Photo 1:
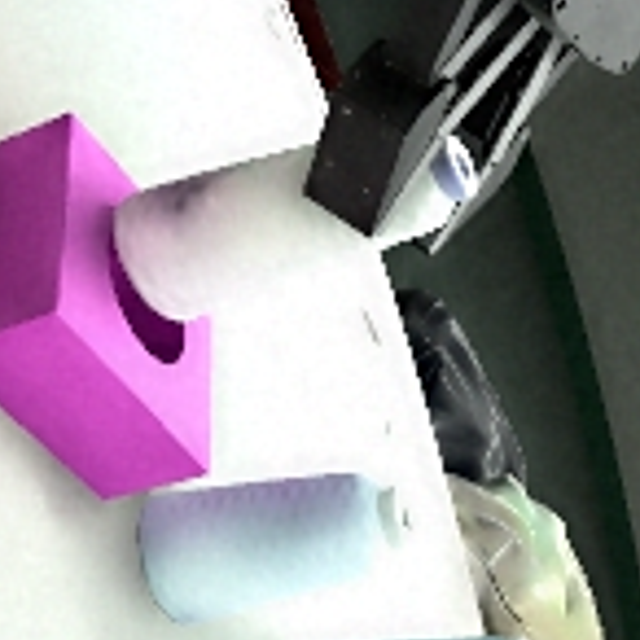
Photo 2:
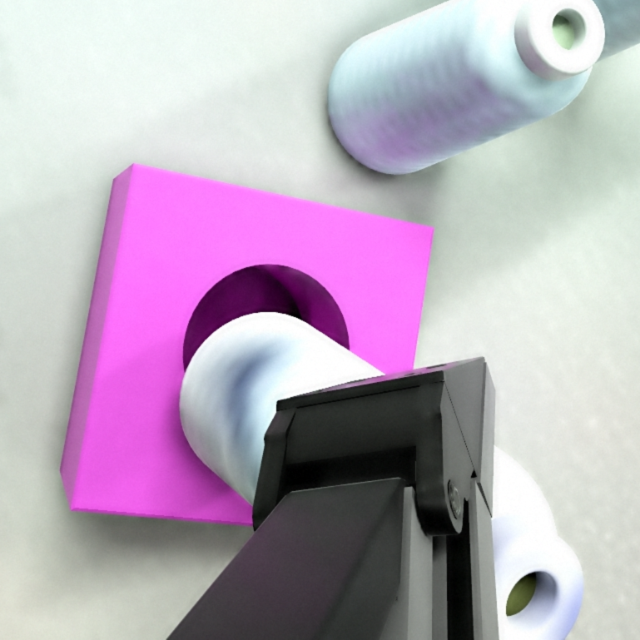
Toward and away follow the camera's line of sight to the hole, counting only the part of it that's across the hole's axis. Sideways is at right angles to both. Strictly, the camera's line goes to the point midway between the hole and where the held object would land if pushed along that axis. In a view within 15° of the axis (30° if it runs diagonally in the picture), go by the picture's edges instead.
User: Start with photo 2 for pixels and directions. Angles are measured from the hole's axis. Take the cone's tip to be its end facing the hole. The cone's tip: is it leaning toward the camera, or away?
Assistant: toward
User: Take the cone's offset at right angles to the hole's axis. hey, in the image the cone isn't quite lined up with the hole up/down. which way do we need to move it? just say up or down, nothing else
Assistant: up
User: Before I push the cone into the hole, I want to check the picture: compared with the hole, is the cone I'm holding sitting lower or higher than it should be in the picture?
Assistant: lower
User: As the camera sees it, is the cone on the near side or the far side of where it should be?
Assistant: the near side
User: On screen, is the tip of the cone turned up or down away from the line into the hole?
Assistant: up
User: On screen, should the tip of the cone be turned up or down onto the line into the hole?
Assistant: down
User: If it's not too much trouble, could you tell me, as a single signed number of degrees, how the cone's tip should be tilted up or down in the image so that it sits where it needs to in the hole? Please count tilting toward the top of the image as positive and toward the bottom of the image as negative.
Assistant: -5°
